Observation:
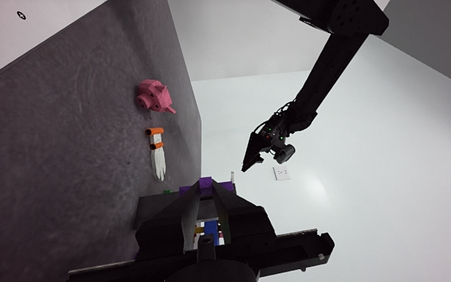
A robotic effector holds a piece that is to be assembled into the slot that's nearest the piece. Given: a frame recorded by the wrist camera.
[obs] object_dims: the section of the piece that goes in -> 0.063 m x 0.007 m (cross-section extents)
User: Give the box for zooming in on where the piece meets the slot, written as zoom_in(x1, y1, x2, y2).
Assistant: zoom_in(150, 140, 250, 240)
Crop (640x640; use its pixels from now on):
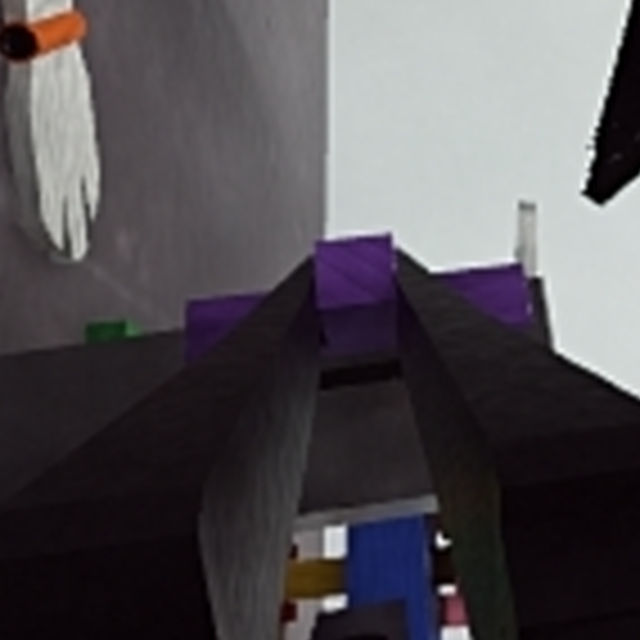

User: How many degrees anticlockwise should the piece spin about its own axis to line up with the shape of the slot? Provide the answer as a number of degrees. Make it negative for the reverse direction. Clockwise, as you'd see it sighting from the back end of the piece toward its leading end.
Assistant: 0

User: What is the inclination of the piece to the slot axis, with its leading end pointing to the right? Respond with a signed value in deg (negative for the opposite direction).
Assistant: -7

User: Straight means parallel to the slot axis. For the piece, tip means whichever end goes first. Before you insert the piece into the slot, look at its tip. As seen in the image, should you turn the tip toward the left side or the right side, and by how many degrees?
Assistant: The right side, 7 degrees

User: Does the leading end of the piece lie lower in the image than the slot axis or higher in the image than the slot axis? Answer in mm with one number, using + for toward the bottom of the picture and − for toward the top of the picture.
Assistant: 1.5
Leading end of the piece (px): (368, 366)
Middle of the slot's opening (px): (344, 367)
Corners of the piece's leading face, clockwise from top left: (246, 374), (485, 344), (487, 359), (246, 390)
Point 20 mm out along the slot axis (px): (329, 349)
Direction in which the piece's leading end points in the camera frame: [-0.08, 0.54, 0.83]
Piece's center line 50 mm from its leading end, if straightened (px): (331, 313)
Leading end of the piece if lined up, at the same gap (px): (338, 360)
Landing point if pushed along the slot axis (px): (373, 373)
